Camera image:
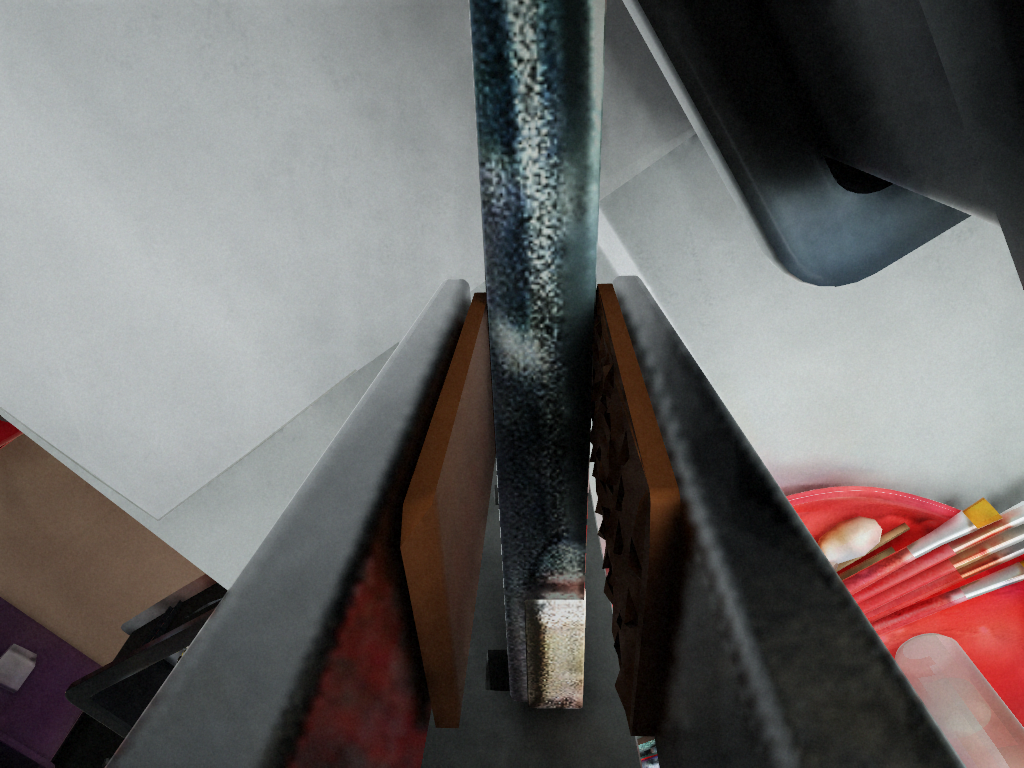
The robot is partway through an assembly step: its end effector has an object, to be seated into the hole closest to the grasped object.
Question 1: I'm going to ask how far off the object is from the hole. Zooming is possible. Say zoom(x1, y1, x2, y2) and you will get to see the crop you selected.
zoom(400, 448, 720, 768)
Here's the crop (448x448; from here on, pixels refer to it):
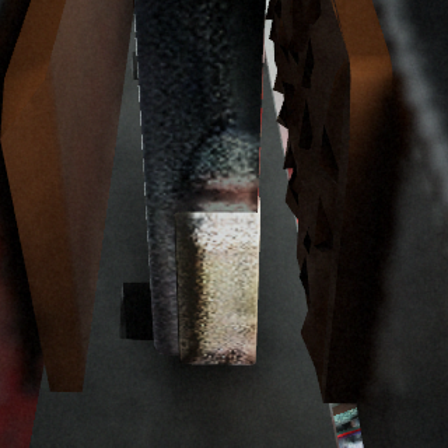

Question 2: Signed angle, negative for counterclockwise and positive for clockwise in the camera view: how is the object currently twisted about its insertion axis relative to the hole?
2°

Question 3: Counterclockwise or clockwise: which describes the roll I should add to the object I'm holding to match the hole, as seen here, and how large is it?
Counterclockwise, 2°.

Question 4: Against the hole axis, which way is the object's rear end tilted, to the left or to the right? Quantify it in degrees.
0°

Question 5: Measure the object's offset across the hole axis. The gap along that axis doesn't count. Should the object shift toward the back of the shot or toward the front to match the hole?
Toward the back

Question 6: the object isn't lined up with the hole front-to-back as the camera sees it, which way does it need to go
back, away from the camera

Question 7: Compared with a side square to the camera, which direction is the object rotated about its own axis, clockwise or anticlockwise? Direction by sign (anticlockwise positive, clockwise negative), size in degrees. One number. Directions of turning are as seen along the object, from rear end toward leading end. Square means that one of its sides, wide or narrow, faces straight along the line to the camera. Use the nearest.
0

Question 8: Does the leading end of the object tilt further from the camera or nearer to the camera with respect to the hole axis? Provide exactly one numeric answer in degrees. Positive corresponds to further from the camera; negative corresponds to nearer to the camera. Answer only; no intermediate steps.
0
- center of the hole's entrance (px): (170, 309)
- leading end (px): (206, 339)
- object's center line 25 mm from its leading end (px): (204, 207)
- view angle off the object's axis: 36°
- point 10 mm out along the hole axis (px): (168, 261)
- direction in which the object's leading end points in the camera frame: [0.03, 0.89, 0.46]
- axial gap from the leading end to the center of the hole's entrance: 0.6 mm
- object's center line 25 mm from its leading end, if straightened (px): (204, 208)
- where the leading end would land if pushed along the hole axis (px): (206, 342)
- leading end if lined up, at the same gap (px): (170, 306)
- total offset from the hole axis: 7.2 mm
